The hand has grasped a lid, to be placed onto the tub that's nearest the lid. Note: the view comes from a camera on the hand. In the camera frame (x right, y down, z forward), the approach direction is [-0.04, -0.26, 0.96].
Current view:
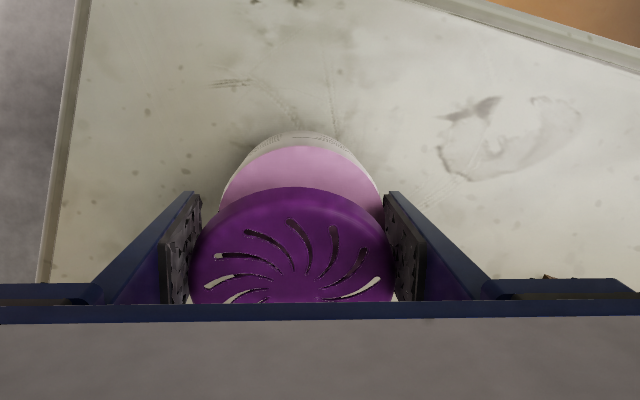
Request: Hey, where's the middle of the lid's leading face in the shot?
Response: [293, 272]

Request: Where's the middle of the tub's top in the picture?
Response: [301, 230]

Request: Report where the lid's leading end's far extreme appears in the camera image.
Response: [292, 342]

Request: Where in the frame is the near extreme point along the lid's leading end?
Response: [293, 186]

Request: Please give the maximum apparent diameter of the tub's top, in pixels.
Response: 170

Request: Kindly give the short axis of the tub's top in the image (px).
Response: 159

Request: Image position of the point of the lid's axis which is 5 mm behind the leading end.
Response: [293, 283]

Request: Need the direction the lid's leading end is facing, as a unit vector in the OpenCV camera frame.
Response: [-0.05, -0.54, 0.84]

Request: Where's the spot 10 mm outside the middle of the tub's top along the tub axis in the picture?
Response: [301, 240]

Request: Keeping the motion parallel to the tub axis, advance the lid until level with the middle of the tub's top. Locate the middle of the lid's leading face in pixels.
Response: [293, 255]

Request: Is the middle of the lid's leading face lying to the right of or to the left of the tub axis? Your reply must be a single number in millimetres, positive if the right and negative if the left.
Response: -2.7

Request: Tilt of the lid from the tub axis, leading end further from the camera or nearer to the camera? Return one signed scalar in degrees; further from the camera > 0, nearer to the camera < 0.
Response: -17

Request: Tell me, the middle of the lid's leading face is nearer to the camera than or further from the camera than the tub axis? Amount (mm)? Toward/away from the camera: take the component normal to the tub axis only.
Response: 8.9 mm further

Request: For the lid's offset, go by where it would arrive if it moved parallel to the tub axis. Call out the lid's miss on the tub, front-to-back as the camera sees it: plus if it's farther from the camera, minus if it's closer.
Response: +8.9 mm
